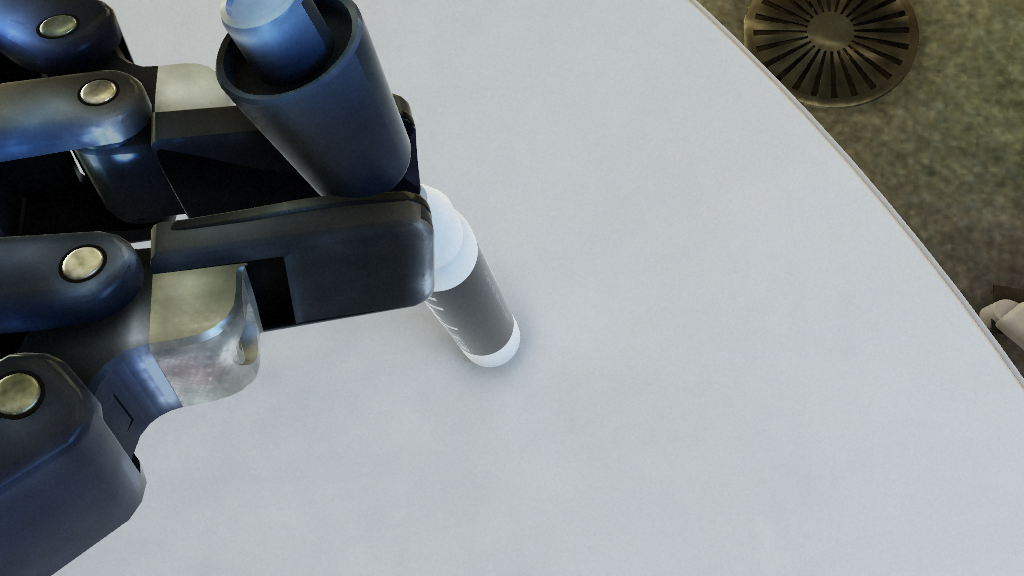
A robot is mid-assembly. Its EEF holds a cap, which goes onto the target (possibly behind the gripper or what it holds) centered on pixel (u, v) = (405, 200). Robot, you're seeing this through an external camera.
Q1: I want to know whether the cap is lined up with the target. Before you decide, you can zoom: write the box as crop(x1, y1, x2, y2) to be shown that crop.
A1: crop(190, 0, 570, 380)
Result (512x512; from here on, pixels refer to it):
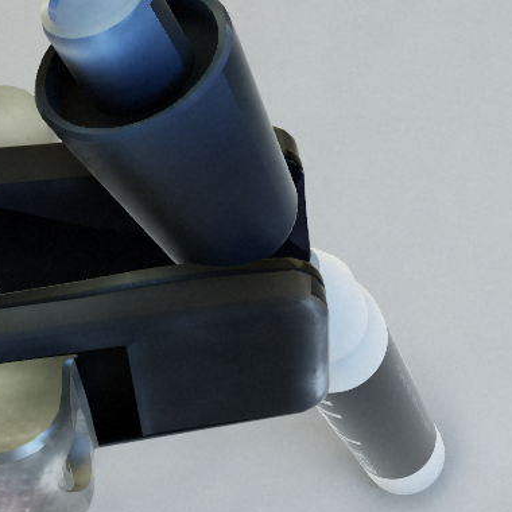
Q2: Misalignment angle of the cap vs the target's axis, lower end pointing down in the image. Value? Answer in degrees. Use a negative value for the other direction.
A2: 13
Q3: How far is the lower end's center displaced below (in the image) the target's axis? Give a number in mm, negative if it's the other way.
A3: 5
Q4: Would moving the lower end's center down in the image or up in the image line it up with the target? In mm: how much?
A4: Up, 5 mm
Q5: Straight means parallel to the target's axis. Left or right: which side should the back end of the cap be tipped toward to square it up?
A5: Right
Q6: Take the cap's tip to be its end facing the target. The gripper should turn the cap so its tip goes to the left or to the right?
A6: So the tip goes to the left.
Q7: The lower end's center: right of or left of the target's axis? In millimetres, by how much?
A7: 0 mm
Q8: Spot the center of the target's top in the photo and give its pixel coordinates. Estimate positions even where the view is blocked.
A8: (290, 270)
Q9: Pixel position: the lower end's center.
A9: (232, 219)
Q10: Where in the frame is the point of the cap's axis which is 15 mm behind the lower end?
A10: (172, 123)
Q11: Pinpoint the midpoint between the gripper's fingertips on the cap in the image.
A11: (315, 266)
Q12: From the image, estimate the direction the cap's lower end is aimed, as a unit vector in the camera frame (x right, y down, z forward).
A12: [0.22, 0.48, 0.85]
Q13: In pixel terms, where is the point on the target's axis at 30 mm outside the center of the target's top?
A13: (221, 159)
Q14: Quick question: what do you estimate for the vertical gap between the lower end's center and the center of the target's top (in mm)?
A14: 26 mm
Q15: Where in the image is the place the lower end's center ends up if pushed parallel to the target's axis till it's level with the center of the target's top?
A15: (290, 307)
